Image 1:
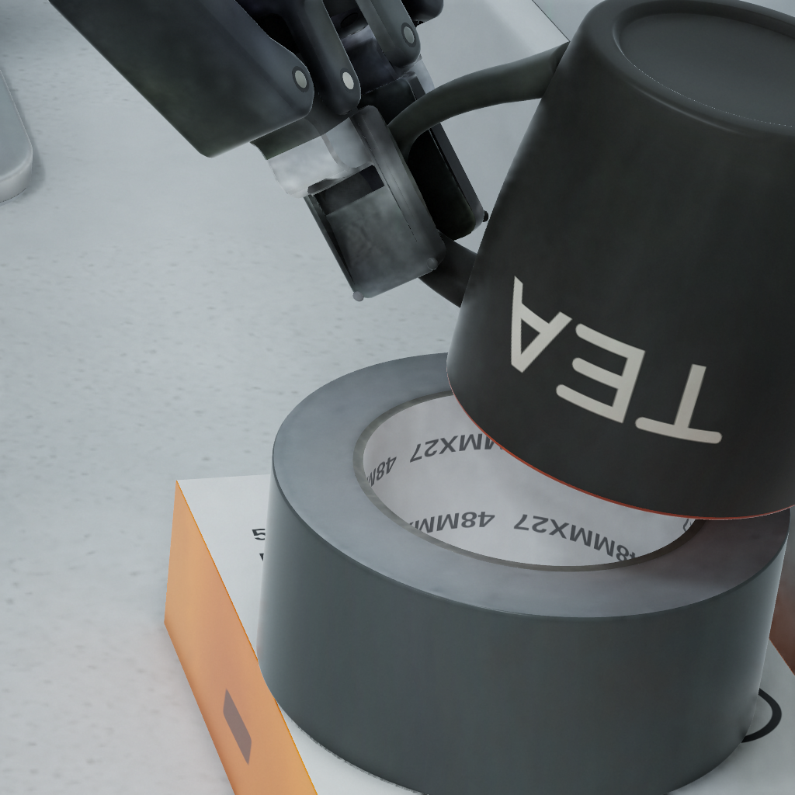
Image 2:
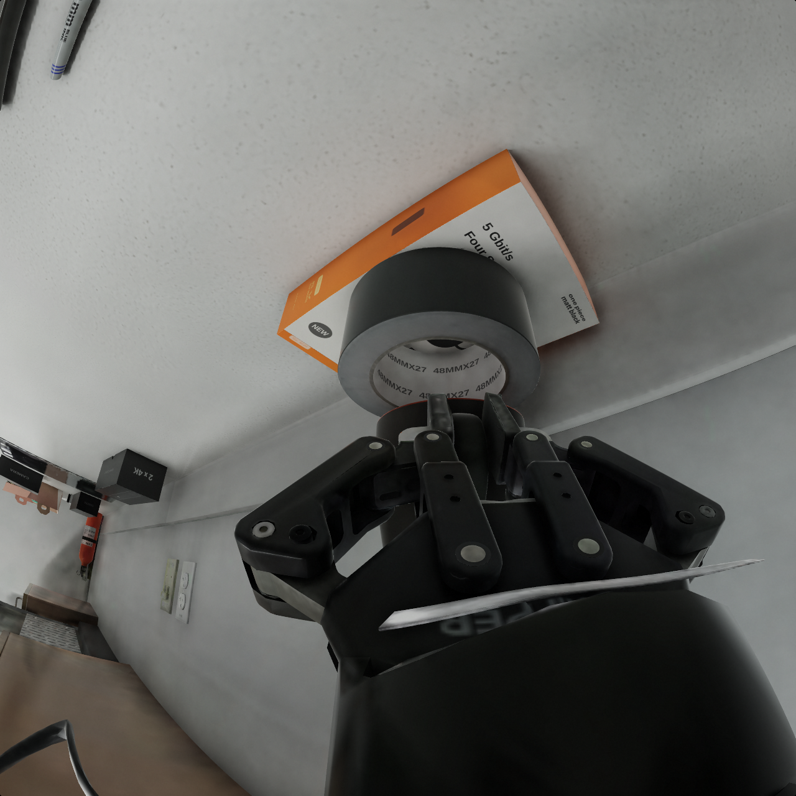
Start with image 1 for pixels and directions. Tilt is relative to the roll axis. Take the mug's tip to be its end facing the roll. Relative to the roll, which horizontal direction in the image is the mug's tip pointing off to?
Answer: Left

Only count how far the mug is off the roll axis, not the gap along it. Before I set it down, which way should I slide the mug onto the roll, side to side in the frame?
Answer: Left
